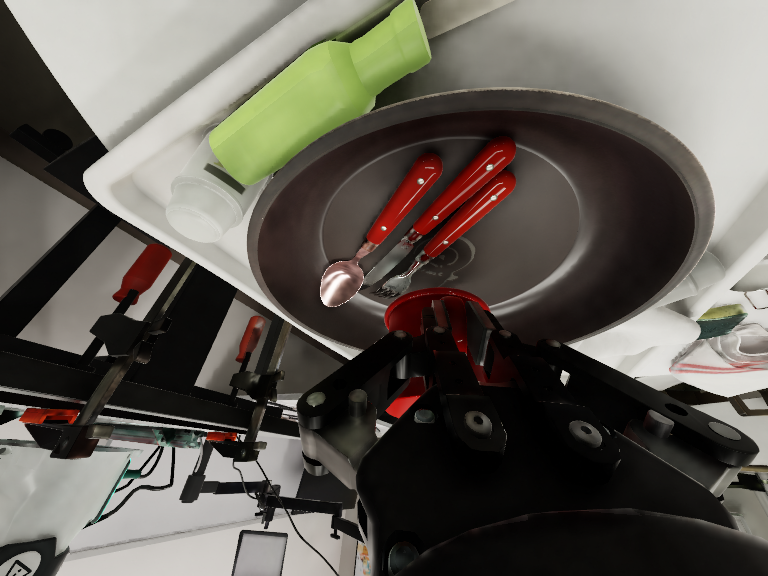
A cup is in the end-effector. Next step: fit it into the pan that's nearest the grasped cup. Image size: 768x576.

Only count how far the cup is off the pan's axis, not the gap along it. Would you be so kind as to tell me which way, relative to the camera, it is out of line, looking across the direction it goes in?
Away from the camera

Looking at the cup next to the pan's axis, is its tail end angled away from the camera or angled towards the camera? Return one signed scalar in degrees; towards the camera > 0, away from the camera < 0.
+5

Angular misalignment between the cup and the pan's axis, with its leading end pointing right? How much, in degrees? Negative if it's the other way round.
-1

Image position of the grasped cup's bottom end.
[435, 317]

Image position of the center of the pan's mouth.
[441, 304]

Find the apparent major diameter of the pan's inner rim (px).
432

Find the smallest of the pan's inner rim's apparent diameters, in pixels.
248

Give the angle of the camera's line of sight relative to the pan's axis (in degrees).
60

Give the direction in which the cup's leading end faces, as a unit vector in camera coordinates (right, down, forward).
[0.08, -0.78, 0.61]

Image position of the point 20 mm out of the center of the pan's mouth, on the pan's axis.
[442, 326]

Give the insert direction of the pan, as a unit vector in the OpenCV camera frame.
[0.08, -0.83, 0.55]

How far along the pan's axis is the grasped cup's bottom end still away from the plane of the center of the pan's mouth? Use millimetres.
5.4 mm

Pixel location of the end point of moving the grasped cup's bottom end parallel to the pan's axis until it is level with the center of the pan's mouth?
[435, 312]

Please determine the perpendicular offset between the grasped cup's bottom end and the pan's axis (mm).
14.2
